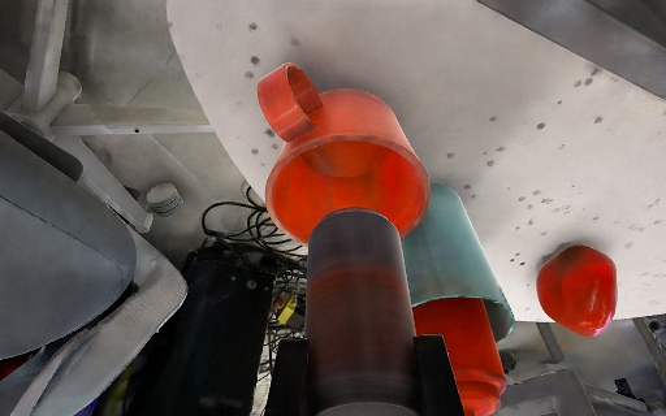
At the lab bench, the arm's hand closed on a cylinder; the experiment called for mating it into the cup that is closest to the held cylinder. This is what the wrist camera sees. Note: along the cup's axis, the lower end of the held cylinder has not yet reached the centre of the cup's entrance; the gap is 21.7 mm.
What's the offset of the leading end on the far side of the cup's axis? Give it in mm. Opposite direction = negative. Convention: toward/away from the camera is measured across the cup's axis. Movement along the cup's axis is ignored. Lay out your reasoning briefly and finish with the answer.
Leading end at [353, 234], cup at [347, 203]
Gap along the axis ≈ 21.7 mm
Pushed straight in, it lands at [350, 186]
Its miss has a component of 16.8 px closer to the camera
Scale that way ≈ 2.09 px/mm
Offset = 16.8 / 2.09 = 8.0 mm
=> -8.0
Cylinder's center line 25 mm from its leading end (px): [357, 305]
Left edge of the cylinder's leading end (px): [312, 236]
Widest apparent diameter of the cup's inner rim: 153 px
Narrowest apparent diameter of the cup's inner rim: 109 px
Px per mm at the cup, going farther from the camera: 2.0
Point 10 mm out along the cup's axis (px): [348, 224]
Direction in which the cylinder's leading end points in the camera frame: [-0.01, -0.71, 0.71]
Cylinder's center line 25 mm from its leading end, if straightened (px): [357, 306]
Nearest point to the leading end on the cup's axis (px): [350, 251]
